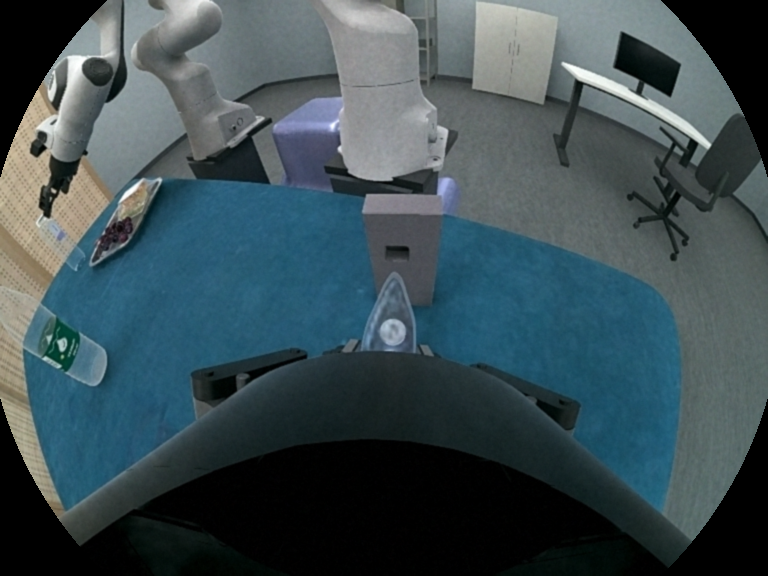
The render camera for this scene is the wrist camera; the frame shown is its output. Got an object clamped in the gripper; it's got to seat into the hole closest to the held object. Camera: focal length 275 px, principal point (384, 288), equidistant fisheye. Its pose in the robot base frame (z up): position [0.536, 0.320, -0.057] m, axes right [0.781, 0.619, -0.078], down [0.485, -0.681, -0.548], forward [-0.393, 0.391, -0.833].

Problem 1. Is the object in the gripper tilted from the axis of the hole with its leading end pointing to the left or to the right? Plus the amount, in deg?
left, 1 degree
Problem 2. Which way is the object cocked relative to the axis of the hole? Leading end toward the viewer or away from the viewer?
toward
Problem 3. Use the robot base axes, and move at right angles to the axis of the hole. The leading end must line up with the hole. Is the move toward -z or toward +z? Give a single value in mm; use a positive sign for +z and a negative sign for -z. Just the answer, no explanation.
0
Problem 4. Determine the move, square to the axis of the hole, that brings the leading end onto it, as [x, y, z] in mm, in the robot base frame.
[0.0, 0.0, -0.3]
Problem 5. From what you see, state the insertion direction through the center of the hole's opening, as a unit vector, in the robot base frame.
[-0.54, 0.84, 0.00]
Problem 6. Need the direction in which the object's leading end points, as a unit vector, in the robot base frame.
[-0.54, 0.84, 0.09]
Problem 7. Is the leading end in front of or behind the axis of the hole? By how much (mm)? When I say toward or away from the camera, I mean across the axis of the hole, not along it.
0 mm
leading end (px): (394, 275)
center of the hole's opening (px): (396, 253)
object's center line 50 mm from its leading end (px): (388, 342)
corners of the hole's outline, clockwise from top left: (383, 245), (409, 246), (409, 262), (384, 261)
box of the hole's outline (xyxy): [383, 245, 409, 262]
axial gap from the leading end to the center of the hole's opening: 20 mm
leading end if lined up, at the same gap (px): (394, 275)
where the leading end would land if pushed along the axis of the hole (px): (396, 253)
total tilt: 5 degrees
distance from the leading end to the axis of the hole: 0 mm
